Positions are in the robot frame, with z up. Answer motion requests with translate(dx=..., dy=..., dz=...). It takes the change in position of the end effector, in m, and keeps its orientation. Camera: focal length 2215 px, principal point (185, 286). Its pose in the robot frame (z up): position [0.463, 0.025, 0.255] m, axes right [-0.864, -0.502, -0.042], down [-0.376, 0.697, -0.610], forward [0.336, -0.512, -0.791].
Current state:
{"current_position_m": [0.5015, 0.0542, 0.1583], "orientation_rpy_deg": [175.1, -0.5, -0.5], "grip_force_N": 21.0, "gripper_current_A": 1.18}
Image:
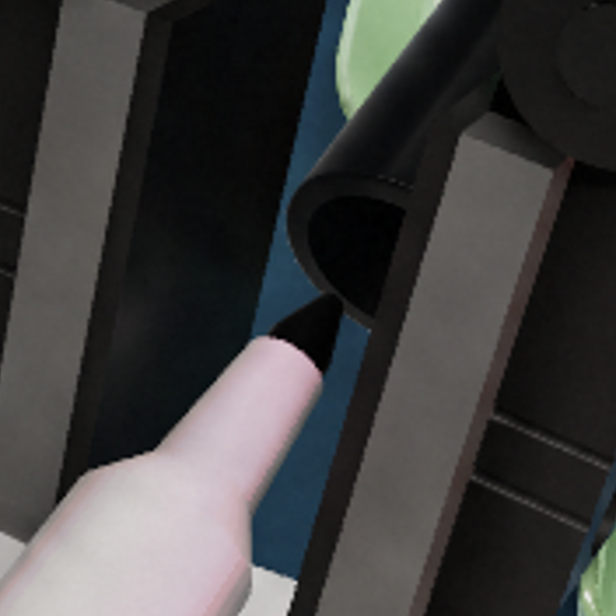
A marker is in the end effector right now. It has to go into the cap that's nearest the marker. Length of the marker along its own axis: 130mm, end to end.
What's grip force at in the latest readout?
21.0 N
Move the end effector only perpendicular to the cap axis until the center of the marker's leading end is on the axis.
translate(dx=0.0002, dy=0.0001, dz=-0.0062)
